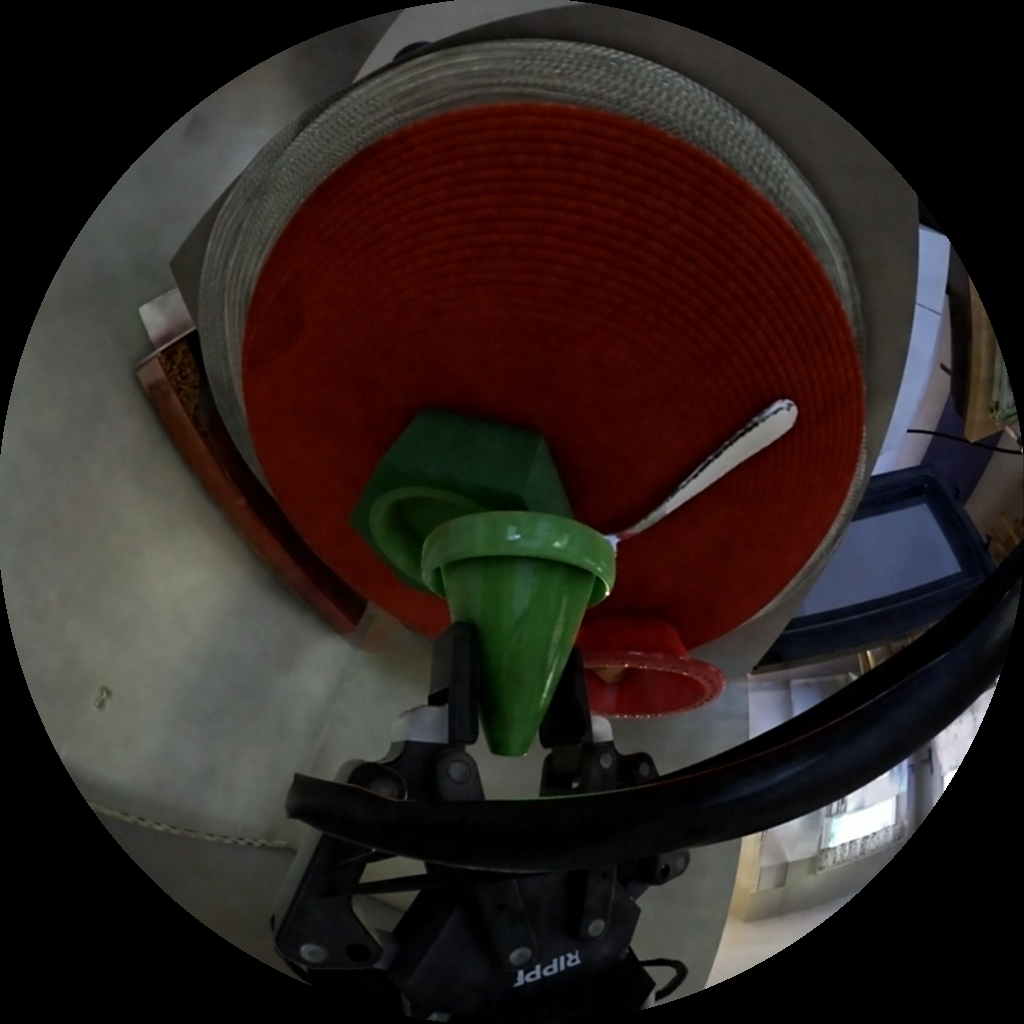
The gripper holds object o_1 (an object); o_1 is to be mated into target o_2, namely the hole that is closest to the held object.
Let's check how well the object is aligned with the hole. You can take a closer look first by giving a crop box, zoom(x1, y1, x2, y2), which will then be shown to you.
zoom(260, 350, 830, 920)
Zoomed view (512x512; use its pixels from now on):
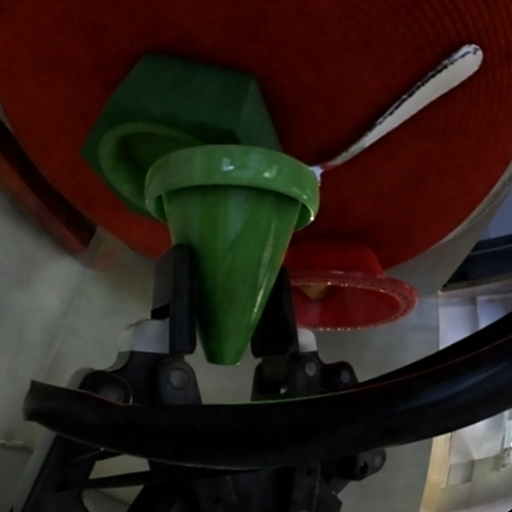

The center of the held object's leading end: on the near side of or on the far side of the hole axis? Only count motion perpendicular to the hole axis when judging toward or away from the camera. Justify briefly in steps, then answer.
Leading end at x=232, y=187, hole at x=169, y=183
Gap along the axis ≈ 10.9 mm
Pushed straight in, it lands at x=238, y=167
Its miss has a component of 38.6 px to the near side
Scale that way ≈ 1.23 px/mm
Offset = 38.6 / 1.23 = 31.4 mm
Answer: Near side

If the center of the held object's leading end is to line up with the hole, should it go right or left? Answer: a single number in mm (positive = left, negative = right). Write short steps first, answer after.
Leading end at x=232, y=187, hole at x=169, y=183
Gap along the axis ≈ 10.9 mm
Pushed straight in, it lands at x=238, y=167
Its miss has a component of 59.2 px right
Scale that way ≈ 2.13 px/mm
Offset = 59.2 / 2.13 = 27.8 mm
Answer: 27.8

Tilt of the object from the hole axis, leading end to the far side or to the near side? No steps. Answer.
Near side

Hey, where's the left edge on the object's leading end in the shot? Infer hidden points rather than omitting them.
x=147, y=174

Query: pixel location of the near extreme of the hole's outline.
x=179, y=138

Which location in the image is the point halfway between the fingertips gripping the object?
x=225, y=257

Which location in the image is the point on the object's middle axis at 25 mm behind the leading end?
x=229, y=246

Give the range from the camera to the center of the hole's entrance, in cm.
16.4 cm

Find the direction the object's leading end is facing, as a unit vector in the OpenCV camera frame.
[0.05, -0.85, 0.52]

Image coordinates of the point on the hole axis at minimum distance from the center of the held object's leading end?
x=161, y=200

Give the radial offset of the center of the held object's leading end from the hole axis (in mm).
41.9
